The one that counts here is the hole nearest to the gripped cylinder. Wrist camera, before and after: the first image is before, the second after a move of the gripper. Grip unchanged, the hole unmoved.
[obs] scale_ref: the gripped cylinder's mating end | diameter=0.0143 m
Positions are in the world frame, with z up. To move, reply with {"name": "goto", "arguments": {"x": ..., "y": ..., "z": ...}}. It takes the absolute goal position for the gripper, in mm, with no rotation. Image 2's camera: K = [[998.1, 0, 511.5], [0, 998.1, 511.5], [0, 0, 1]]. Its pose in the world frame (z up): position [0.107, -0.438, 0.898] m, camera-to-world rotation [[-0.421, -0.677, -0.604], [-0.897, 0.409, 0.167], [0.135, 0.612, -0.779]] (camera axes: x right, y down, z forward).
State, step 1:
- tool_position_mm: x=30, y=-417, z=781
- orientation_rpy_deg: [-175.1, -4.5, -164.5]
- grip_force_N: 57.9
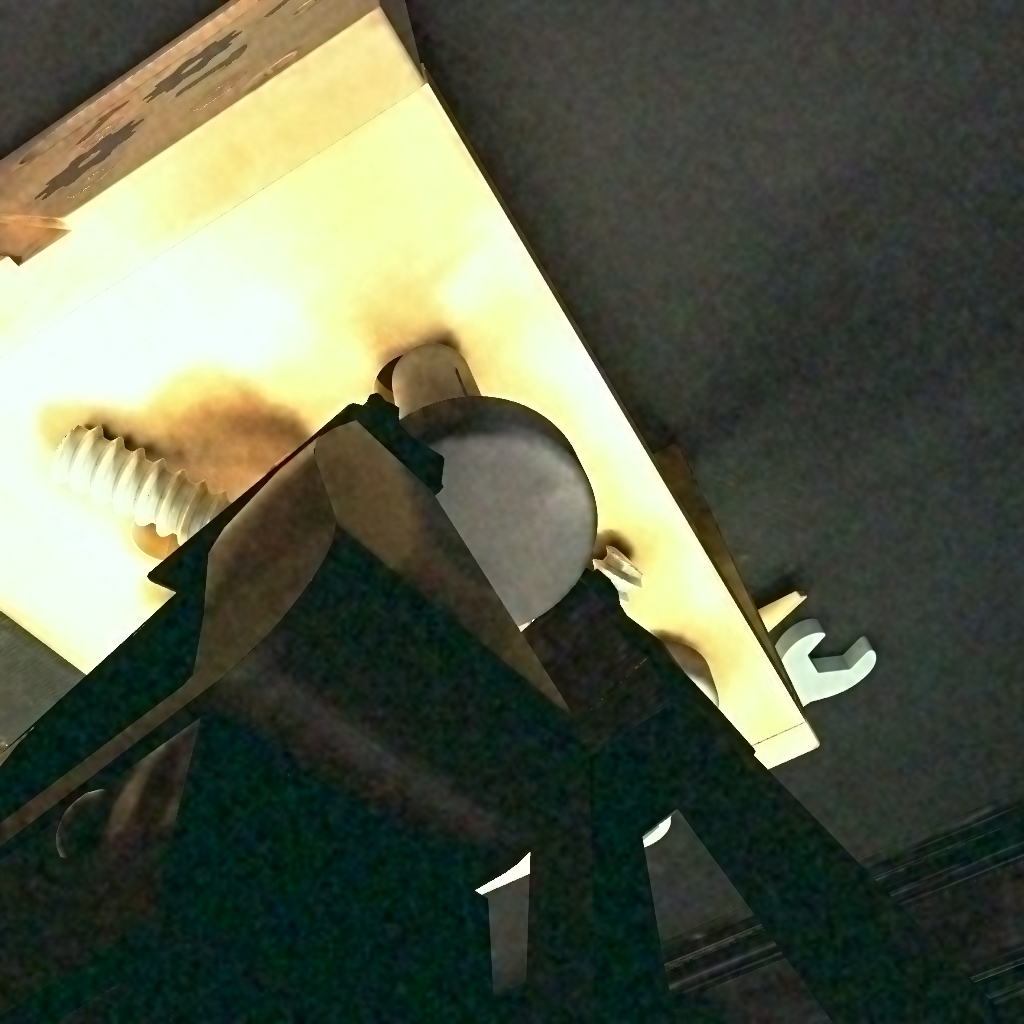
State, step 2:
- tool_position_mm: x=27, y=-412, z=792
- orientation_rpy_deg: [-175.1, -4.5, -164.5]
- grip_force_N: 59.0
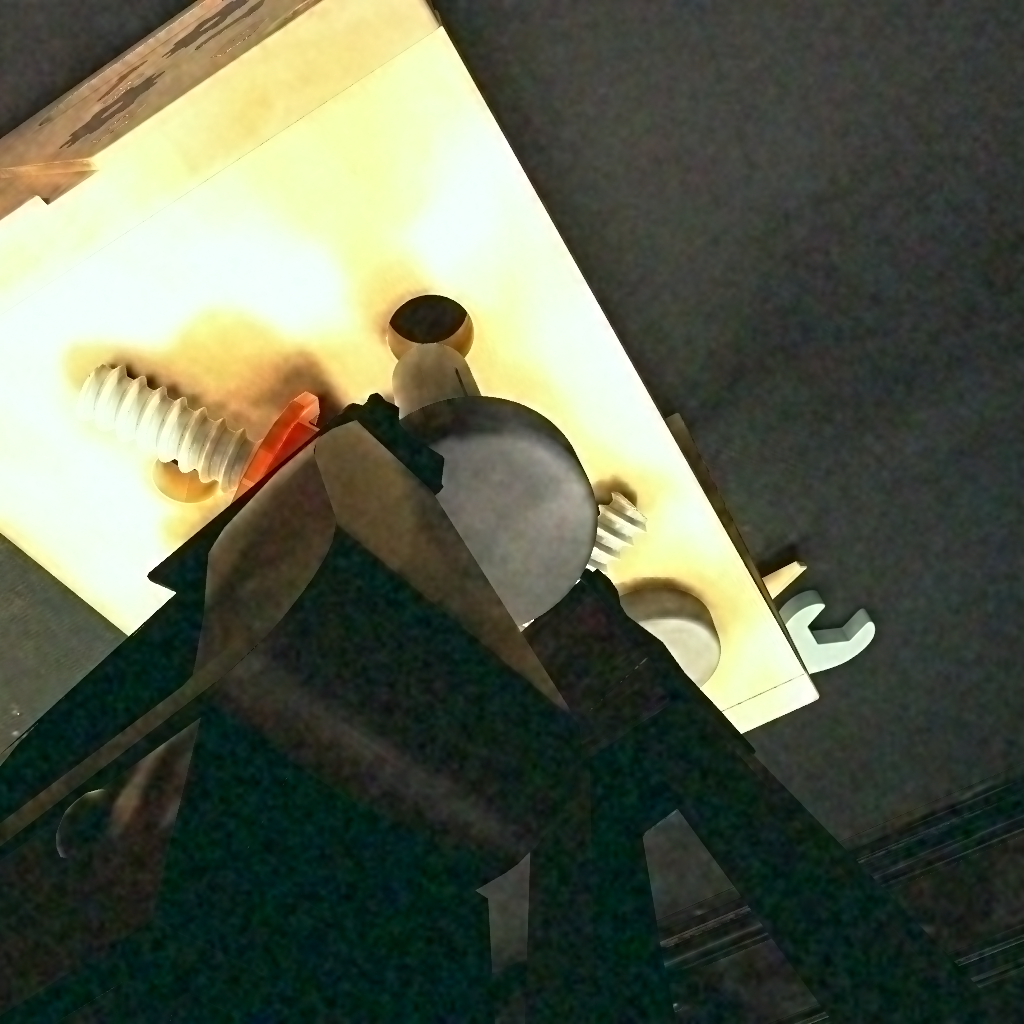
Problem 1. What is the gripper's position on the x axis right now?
27 mm

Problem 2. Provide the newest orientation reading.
[-175.1, -4.5, -164.5]

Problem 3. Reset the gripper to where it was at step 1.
{"name": "goto", "arguments": {"x": 30, "y": -417, "z": 781}}
